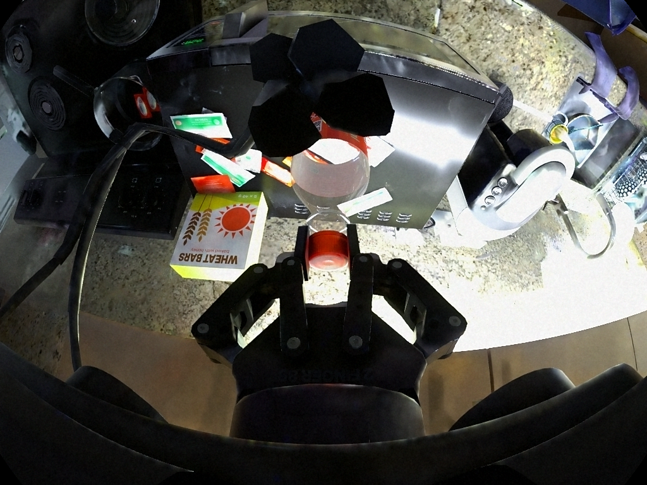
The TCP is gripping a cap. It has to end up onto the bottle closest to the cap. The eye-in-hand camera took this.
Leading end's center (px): (328, 241)
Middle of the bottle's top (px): (328, 224)
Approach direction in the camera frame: [0.03, -0.85, 0.53]
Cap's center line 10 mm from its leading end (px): (328, 254)
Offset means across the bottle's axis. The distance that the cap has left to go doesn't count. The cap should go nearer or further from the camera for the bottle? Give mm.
Further, 3.0 mm.
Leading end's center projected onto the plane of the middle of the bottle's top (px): (328, 222)
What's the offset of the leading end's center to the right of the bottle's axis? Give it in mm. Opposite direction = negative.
+0.3
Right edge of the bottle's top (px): (350, 225)
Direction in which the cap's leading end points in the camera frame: [0.01, -0.85, 0.52]
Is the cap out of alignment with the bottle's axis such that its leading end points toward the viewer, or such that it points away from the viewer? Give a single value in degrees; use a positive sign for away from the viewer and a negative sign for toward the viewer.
-0.7
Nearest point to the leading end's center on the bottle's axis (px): (327, 243)
